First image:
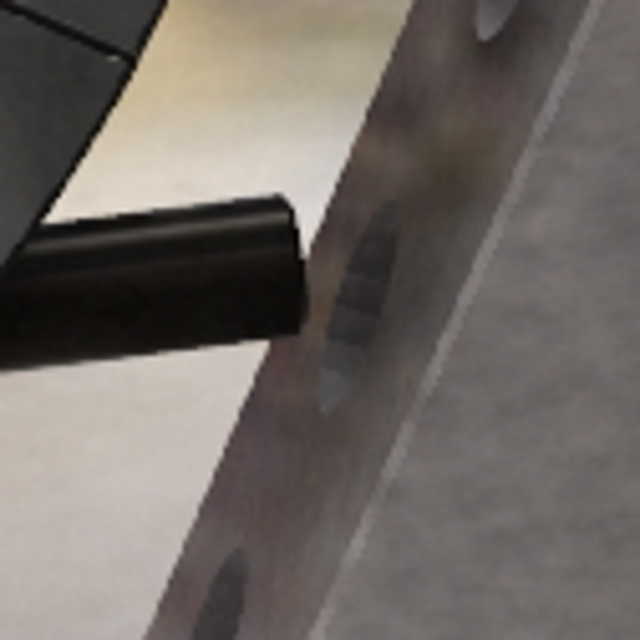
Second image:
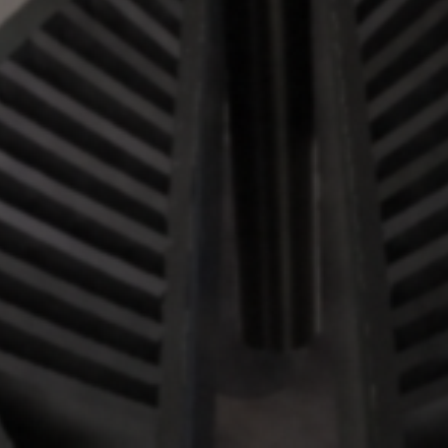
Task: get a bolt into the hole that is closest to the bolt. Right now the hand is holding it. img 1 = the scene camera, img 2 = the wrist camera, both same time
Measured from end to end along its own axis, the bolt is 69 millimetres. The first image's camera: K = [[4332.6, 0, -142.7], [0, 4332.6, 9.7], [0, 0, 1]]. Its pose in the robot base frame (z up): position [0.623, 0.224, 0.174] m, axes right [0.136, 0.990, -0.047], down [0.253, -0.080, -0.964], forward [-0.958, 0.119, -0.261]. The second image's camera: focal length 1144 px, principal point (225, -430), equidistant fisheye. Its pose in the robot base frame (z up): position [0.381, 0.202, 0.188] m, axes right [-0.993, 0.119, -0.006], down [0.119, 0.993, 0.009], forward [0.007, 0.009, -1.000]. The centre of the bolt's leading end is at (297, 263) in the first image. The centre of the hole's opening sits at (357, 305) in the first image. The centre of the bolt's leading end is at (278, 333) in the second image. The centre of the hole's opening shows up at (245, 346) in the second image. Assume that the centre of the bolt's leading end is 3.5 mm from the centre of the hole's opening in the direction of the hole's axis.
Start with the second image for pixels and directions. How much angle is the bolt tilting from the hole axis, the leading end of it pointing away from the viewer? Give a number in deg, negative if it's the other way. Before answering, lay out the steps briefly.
Leading end at (278, 333)
30 mm back along its center line: (270, 74)
If it were straight, that would be at (295, 159)
The difference has a component of 105.0 px away from the viewer
At about 8.32 px/mm, that's 105.0 / 8.32 = 12.6 mm
Its back end leans asin(12.6 / 30) = 25° that way, so its leading end points toward the viewer
Final answer: -25
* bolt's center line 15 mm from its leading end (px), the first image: (45, 296)
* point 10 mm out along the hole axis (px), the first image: (196, 253)
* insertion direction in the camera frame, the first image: [0.95, 0.31, 0.08]
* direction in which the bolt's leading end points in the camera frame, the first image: [0.99, -0.12, 0.03]
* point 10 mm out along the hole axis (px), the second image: (247, 299)
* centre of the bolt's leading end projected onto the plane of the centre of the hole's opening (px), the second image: (277, 349)
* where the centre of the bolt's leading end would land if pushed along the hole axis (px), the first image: (353, 282)
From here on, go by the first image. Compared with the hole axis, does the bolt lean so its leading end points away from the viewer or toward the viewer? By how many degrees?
toward, 4°
